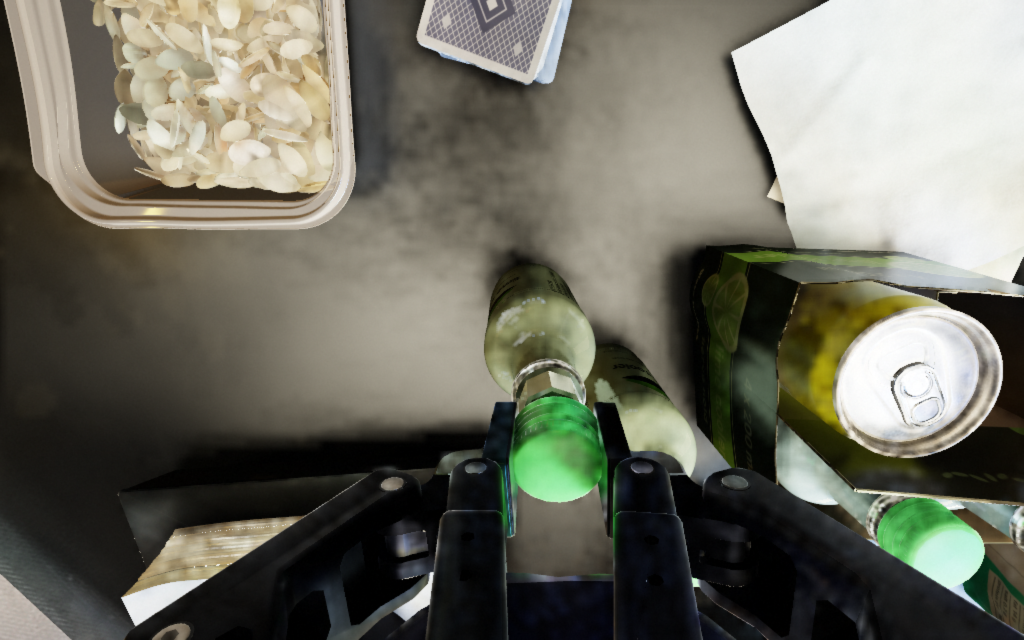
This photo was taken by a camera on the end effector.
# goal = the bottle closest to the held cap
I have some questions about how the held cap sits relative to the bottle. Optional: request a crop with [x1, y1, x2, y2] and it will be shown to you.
[510, 350, 640, 480]
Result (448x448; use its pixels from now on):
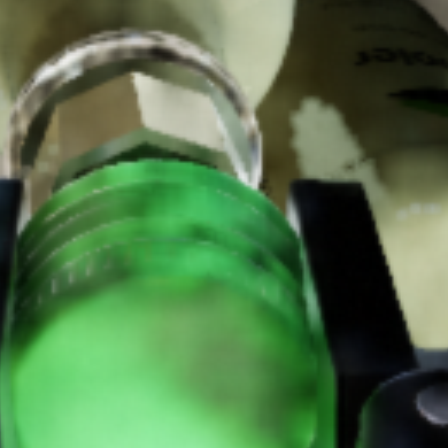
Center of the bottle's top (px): (148, 233)
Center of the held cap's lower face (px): (157, 275)
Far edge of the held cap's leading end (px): (182, 392)
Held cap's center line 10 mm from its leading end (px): (159, 350)
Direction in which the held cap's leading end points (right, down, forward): [0.06, -0.42, 0.90]
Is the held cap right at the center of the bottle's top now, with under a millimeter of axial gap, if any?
No
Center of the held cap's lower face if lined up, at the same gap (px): (155, 269)
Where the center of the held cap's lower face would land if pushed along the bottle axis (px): (150, 239)
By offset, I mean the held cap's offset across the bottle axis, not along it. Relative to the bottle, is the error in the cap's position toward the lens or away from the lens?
Away from the lens
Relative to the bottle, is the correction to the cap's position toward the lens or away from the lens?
Toward the lens
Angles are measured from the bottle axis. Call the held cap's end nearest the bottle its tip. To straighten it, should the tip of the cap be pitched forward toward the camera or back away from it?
The tip should be pitched back away from the camera.
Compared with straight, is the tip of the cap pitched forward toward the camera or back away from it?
The tip is pitched forward toward the camera.
